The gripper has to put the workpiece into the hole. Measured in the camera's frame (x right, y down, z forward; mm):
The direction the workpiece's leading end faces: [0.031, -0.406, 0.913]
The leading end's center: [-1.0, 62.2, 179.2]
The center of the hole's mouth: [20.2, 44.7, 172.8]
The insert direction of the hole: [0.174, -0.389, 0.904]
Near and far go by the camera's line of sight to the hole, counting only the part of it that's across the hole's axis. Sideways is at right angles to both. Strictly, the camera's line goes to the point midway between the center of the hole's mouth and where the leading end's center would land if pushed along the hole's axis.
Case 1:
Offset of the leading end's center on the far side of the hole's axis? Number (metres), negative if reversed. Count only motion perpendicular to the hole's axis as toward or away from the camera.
+0.0211
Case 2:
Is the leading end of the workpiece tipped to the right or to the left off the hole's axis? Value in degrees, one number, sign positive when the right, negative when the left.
-8
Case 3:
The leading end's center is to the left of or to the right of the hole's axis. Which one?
left
